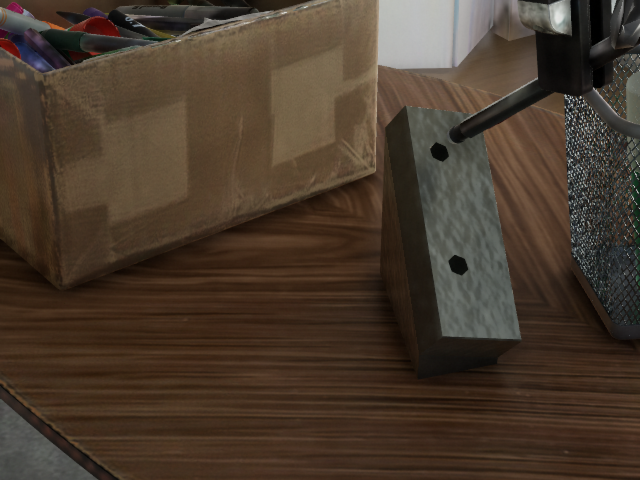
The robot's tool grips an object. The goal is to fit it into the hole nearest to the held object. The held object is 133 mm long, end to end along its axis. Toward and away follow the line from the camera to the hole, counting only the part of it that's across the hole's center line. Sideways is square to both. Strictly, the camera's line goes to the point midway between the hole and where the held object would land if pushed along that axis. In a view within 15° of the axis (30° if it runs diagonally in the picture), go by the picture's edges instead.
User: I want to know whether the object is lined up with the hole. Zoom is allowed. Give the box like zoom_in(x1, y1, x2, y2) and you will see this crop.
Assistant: zoom_in(410, 90, 510, 190)
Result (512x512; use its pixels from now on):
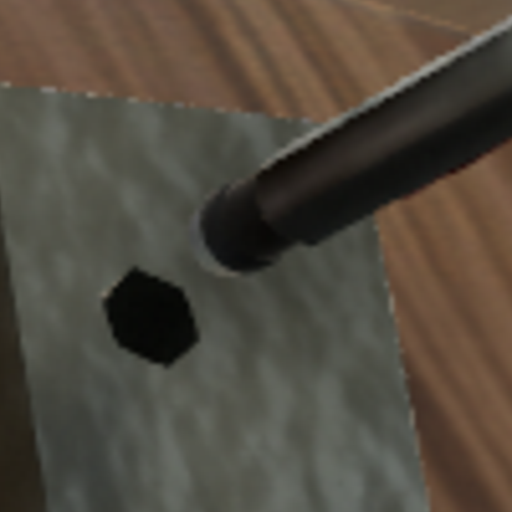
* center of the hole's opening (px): x=150, y=317
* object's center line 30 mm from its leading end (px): x=424, y=125
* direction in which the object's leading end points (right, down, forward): [-0.47, 0.25, 0.85]
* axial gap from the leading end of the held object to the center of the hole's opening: 11 mm
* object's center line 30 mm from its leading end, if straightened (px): x=393, y=65
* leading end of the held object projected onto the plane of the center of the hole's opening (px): x=156, y=303

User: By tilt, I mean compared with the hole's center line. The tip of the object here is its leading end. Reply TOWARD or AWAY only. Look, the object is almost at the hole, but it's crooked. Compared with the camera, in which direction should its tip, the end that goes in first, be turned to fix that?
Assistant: TOWARD

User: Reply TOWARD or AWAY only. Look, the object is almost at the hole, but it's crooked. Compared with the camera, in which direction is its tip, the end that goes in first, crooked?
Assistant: AWAY

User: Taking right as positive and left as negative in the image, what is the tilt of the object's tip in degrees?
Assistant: -10°

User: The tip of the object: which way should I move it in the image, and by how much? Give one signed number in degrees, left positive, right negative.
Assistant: -10°

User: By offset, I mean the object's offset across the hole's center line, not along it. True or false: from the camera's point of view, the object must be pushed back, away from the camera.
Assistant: False

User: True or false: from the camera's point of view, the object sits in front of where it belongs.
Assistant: False
